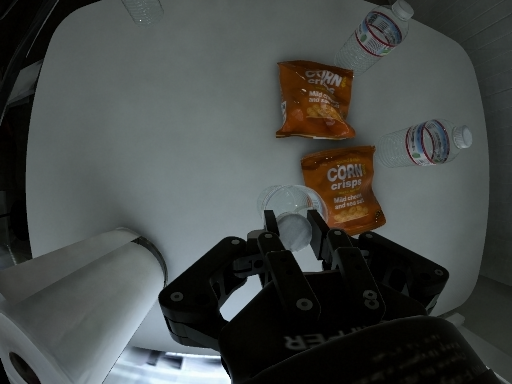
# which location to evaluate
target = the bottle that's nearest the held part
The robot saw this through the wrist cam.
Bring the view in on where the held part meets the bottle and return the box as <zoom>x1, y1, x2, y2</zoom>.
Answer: <zoom>210, 170, 340, 300</zoom>
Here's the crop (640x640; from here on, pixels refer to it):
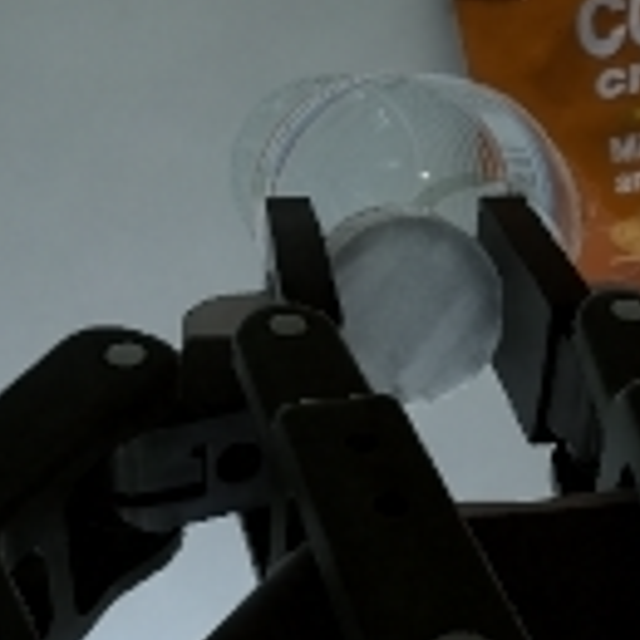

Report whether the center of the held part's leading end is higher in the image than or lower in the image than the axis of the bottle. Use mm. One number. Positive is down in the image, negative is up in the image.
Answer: 1.5

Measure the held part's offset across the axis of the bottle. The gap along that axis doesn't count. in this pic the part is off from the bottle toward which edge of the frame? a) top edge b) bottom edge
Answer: b

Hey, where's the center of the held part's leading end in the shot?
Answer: (393, 296)

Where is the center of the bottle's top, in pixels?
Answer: (475, 256)

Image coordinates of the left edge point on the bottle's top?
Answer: (393, 258)

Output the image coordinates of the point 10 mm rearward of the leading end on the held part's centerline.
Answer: (405, 308)

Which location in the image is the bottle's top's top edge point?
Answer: (477, 172)

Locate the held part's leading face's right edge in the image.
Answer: (483, 293)

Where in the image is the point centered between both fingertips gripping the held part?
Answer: (390, 251)

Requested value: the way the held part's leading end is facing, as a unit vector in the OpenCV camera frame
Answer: [-0.03, -0.02, 1.00]

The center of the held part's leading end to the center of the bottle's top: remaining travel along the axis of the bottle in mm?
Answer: Can't tell exactly at this size: roughly 14 to 35 mm. A closer look would settle it.

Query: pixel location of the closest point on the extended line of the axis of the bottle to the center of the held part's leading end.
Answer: (521, 281)

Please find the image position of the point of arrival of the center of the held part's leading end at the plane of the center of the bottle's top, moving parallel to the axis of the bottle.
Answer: (361, 267)

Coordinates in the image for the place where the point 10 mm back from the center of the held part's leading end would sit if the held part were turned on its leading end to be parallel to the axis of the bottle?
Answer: (408, 309)
